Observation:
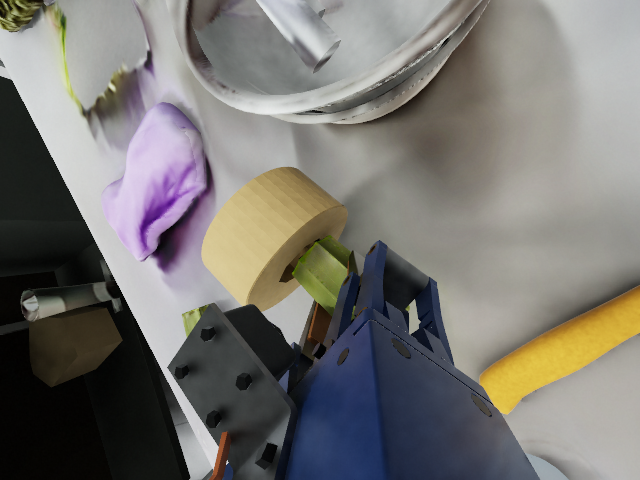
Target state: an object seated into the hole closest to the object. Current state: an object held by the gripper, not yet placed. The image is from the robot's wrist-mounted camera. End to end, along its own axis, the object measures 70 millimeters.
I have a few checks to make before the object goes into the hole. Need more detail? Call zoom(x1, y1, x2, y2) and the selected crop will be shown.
zoom(240, 190, 350, 300)
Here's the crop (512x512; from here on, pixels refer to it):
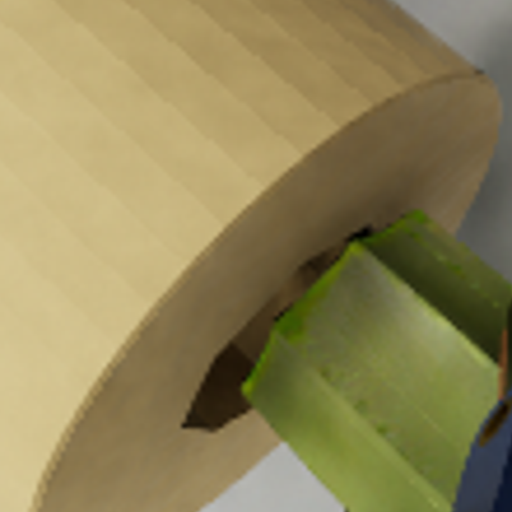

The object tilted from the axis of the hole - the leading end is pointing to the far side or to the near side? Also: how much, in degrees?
3 degrees to the far side

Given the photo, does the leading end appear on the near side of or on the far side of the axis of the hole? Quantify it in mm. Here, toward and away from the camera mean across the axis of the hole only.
Can't tell exactly from this view: somewhere between 6.0 mm to the near side and 5.0 mm to the far side. A closer look or another angle would help.
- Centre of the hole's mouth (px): [288, 335]
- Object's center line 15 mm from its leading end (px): [406, 374]
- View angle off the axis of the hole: 74 degrees
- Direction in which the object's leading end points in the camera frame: [-0.70, -0.64, 0.32]
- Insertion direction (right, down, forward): [-0.72, -0.63, 0.28]
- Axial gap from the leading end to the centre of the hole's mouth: 3.6 mm
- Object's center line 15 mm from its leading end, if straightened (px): [408, 373]
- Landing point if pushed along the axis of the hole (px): [319, 291]
